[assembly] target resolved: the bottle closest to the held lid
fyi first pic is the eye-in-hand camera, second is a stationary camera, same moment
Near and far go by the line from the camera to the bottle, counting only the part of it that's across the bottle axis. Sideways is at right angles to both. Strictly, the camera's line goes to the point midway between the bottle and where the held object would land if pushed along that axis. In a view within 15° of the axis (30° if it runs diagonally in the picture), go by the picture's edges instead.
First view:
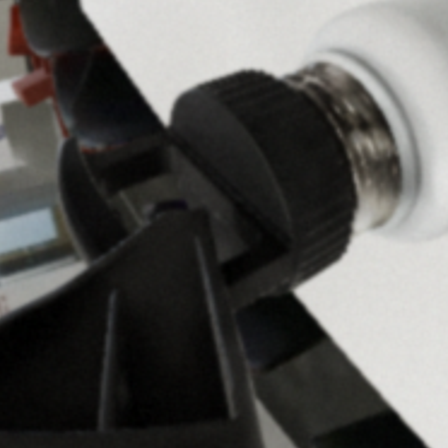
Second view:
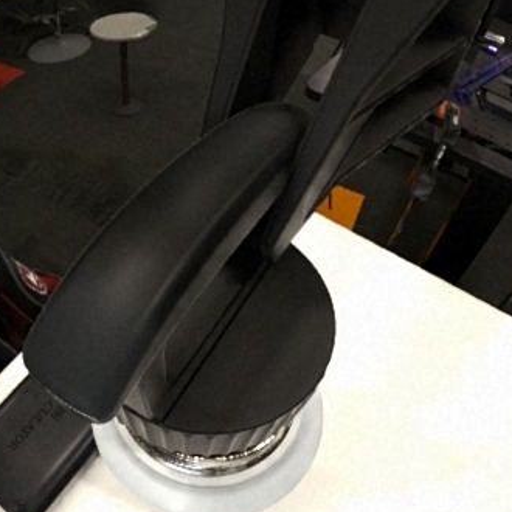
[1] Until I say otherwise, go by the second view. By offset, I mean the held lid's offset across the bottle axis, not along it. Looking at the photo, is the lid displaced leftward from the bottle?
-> Yes

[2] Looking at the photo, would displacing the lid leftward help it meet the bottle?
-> No

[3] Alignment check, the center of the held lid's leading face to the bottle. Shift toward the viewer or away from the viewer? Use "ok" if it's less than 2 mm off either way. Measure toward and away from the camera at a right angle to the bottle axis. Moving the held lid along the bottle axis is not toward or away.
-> toward

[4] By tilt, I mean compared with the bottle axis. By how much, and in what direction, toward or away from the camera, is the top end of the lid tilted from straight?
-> 3° away from the camera

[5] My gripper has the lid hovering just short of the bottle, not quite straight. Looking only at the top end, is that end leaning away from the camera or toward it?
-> Away from the camera.

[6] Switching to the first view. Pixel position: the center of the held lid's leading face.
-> (280, 170)

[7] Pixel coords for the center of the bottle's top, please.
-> (302, 163)

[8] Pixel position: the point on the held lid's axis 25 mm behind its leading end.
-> (212, 202)

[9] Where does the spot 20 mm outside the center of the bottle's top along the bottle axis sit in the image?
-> (250, 184)

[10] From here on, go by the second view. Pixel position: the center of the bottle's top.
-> (207, 371)

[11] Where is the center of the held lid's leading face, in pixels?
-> (201, 343)

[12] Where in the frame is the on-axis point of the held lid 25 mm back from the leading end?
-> (206, 294)

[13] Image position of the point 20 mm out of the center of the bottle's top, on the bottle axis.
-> (208, 343)

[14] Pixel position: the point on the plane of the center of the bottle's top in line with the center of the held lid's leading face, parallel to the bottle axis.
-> (201, 358)

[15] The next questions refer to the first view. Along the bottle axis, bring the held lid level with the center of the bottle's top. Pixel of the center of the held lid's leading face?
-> (307, 159)

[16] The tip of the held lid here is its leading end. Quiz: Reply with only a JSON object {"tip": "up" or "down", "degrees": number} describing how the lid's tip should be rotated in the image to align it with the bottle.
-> {"tip": "down", "degrees": 3}
